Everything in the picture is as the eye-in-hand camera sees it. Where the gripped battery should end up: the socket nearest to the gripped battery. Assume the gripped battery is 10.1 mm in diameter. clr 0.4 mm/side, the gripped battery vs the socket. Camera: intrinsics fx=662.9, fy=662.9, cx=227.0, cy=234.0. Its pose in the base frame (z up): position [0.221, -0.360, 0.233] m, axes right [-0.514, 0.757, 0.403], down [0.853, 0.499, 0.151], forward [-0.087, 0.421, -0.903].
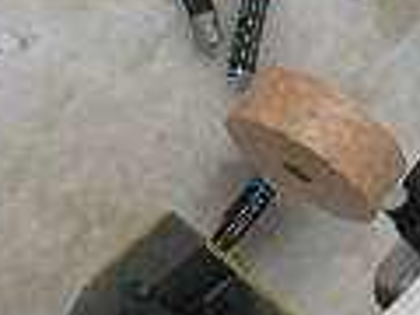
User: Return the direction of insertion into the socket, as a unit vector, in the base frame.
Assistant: [-1.00, 0.07, 0.00]
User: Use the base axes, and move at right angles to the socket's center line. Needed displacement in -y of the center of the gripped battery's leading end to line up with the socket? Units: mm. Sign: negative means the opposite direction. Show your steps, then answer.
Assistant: Move right ≈ 5.9 mm, along [0.07, 0.90, 0.43]
Move away from the camera ≈ -8.2 mm, along [0.03, 0.43, -0.90]
y: 5.9 × 0.9 + -8.2 × 0.43 = 1.8 mm
So: -1.8
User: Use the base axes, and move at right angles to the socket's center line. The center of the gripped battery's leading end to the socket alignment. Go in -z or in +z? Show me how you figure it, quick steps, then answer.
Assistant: Move right ≈ 5.9 mm, along [0.07, 0.90, 0.43]
Move away from the camera ≈ -8.2 mm, along [0.03, 0.43, -0.90]
z: 5.9 × 0.43 + -8.2 × -0.9 = 9.9 mm
So: +z
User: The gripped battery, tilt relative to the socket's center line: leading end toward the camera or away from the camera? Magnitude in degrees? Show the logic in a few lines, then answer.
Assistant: If it were straight, the gripped battery would be seen about 78° from end-on
It's seen about 77° from end-on
Its rear end leans 78 - 77 = 1° toward the camera, so its leading end points away from the camera
So: away, 1°
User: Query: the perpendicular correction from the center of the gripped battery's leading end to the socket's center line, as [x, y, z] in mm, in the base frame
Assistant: [0.1, 1.8, 9.9]
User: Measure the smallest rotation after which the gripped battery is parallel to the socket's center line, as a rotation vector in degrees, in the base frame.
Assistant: [0, -1, 3]
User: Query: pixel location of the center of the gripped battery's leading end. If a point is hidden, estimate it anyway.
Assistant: [265, 184]
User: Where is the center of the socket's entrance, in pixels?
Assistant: [296, 172]
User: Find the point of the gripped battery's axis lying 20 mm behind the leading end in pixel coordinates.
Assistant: [227, 233]
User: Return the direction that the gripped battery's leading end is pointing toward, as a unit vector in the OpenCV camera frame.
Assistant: [0.61, -0.79, 0.13]
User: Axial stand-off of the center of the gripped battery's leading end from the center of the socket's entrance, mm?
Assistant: 7.1 mm
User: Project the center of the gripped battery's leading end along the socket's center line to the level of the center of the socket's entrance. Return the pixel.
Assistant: [277, 167]
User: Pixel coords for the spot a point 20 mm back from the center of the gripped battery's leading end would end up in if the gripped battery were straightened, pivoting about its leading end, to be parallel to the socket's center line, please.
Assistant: [230, 235]
